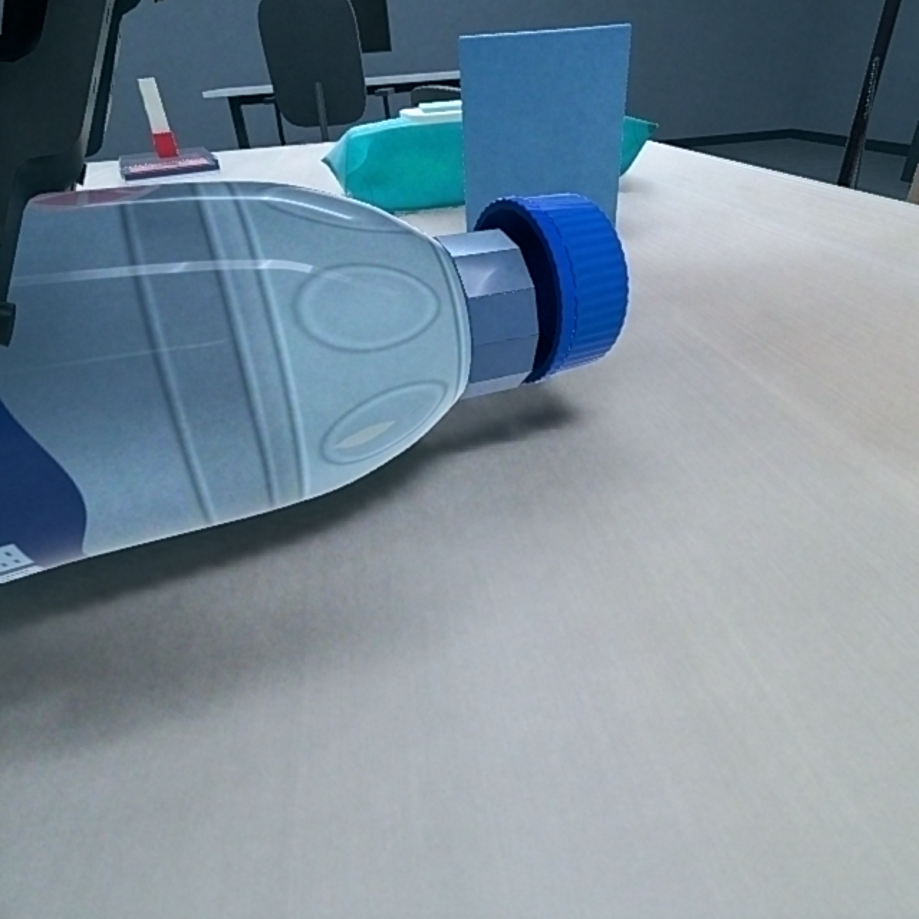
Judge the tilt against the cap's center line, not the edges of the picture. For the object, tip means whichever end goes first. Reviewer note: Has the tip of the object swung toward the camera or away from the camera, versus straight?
The tip has swung 3° toward the camera.

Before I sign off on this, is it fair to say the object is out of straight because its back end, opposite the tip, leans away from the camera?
Yes

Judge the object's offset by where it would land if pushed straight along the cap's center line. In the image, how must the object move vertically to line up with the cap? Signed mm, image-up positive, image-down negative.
+3 mm

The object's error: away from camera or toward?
Away from the camera.

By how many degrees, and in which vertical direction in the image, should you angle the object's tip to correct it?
2° up

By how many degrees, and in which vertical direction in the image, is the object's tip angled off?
2° down

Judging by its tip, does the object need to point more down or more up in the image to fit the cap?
up
